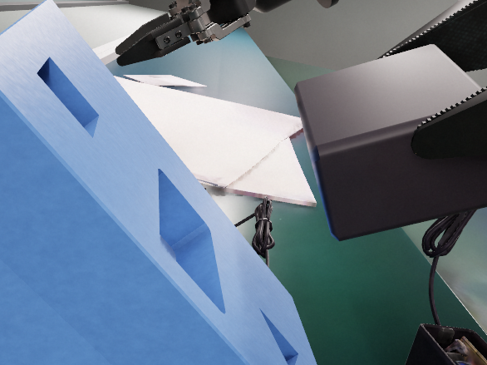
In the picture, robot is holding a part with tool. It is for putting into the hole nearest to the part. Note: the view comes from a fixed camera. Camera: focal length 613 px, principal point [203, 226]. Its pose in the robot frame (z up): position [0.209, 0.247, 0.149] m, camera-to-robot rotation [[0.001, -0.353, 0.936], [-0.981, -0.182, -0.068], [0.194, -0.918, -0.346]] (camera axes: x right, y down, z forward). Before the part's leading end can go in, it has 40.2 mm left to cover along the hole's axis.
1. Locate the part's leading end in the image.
[310, 156]
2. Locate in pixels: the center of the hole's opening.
[189, 234]
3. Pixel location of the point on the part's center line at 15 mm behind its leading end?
[367, 141]
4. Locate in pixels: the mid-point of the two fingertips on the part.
[386, 108]
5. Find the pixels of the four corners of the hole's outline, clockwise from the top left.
[158, 165], [210, 228], [226, 318], [159, 242]
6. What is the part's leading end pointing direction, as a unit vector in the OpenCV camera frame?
[-0.95, 0.24, 0.18]
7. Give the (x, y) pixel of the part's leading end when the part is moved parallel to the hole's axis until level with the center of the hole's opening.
[189, 239]
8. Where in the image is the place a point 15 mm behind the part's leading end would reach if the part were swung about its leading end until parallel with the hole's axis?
[359, 123]
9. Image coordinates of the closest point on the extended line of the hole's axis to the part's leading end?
[308, 152]
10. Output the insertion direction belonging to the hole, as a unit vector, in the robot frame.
[0.00, 0.67, -0.74]
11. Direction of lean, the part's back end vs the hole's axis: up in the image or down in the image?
Down
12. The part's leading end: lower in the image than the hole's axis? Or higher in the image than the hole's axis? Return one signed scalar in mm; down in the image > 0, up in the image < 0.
1
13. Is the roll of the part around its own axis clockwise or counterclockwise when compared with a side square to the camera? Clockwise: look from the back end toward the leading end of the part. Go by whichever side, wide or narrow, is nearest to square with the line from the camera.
Counterclockwise
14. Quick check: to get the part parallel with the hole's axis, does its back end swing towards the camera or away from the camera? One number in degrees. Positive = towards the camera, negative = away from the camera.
1
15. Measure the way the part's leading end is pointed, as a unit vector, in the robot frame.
[0.09, 0.88, -0.46]
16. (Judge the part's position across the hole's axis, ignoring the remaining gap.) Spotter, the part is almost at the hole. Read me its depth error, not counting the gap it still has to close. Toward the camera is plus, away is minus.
+3 mm
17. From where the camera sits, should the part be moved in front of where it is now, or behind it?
behind
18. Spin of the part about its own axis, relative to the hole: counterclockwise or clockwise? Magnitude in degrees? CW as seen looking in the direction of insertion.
1° counterclockwise
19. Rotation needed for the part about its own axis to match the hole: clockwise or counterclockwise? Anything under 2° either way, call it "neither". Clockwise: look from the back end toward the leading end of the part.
neither
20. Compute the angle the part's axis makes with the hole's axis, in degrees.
20
